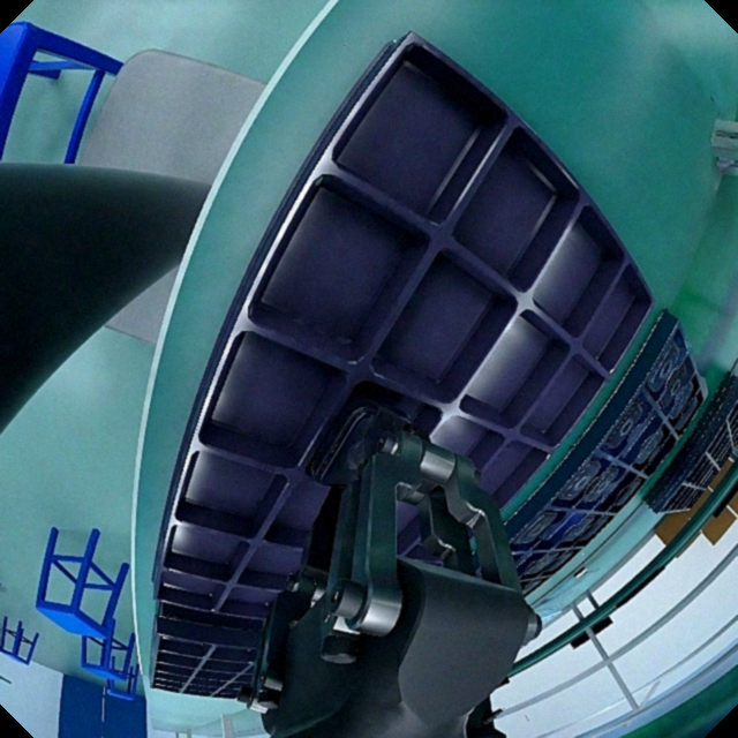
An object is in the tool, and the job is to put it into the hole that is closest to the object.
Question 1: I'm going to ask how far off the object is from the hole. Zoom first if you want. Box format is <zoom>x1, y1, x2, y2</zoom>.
<zoom>200, 230, 530, 560</zoom>
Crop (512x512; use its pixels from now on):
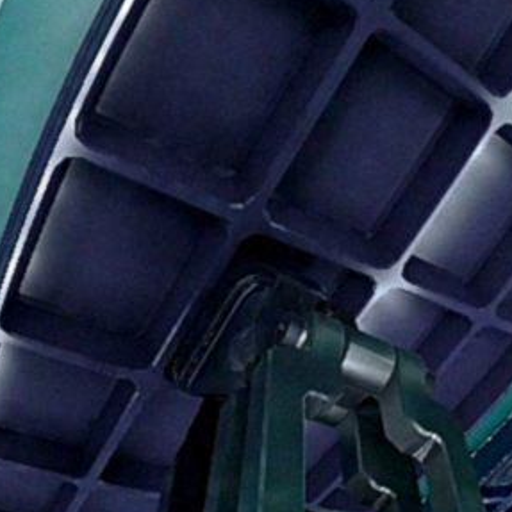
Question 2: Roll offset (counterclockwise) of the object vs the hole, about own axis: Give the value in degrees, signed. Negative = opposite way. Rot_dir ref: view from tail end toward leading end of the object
-0.5
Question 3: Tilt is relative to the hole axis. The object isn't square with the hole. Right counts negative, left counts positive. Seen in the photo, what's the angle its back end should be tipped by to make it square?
7.1°
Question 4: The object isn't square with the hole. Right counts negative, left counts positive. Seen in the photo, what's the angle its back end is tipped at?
-7.1°
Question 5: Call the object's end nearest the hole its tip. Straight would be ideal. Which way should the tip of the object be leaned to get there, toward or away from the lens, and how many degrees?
Away from the lens, 3.1°
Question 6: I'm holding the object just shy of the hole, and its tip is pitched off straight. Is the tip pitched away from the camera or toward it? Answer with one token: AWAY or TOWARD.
TOWARD
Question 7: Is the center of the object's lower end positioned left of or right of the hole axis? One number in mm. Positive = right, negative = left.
-7.0
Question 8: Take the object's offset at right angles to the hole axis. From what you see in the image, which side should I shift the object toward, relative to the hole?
The right
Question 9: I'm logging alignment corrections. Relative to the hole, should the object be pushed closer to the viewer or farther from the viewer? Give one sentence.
It should be pushed farther from the viewer.
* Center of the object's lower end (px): [247, 331]
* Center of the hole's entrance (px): [269, 332]
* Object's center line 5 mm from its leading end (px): [252, 340]
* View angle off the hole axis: 43.5°
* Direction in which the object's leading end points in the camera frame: [-0.36, -0.47, 0.81]
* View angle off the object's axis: 45.8°
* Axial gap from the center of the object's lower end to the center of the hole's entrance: 6.7 mm
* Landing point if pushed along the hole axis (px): [243, 318]
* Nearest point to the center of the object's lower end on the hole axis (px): [274, 345]
